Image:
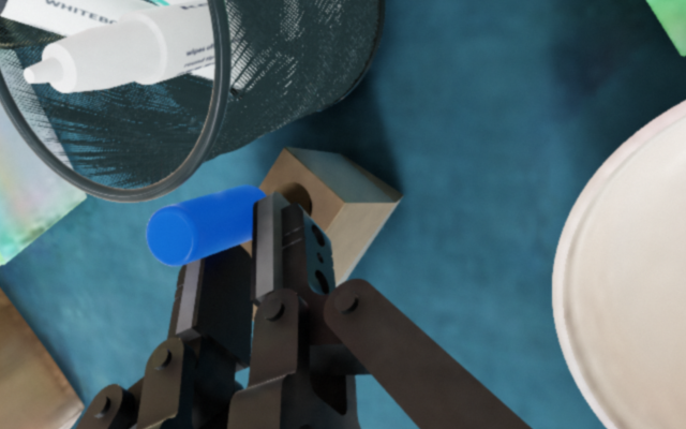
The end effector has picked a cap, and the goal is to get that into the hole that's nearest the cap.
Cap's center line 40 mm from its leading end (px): (174, 235)
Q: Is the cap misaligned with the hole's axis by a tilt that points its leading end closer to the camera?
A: No
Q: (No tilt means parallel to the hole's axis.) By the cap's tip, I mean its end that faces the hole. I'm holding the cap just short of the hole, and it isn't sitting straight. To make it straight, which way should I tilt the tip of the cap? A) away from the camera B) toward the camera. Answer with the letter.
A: B
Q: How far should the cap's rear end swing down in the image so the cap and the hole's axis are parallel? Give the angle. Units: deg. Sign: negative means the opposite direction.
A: -7.4
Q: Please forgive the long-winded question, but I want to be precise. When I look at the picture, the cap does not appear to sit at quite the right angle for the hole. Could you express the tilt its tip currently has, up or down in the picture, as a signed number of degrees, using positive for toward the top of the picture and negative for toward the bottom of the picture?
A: +7.4°
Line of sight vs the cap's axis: 26.9°
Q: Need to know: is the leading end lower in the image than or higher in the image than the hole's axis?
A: Lower
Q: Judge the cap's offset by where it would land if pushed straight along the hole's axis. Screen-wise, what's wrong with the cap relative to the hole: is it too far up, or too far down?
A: It's too far down on the screen.
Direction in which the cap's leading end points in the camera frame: [0.35, -0.08, 0.93]
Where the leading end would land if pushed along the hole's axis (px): (297, 210)
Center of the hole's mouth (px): (290, 207)
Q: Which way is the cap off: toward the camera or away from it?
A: Toward the camera, 3 mm.
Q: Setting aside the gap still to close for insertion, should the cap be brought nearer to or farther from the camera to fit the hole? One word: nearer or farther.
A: farther
